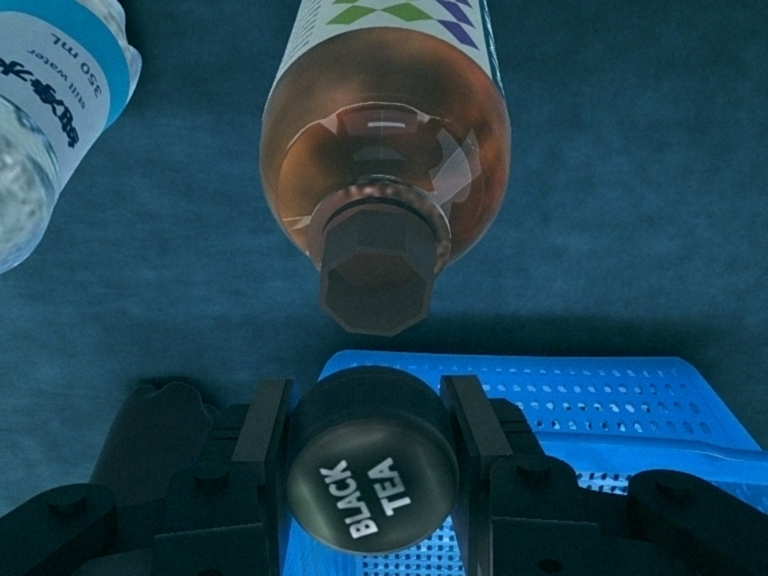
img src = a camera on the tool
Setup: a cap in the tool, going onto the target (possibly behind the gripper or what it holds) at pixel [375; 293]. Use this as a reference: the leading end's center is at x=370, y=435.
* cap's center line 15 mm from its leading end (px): x=371, y=487
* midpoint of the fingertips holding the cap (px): x=369, y=436
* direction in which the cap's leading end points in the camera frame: [-0.04, -0.40, 0.91]

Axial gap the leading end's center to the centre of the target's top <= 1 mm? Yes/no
no
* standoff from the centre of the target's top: 29.6 mm
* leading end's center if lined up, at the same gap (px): x=367, y=400
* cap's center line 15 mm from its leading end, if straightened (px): x=365, y=504
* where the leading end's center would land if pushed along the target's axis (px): x=377, y=327

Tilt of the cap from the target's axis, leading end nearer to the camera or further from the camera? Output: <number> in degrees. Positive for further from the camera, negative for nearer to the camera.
16

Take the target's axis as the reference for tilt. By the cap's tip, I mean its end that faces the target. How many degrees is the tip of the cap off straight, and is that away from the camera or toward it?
16°, away from the camera

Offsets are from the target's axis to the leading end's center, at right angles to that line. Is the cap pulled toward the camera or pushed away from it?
pushed

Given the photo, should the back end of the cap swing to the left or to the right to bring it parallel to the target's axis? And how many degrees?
left, 3°
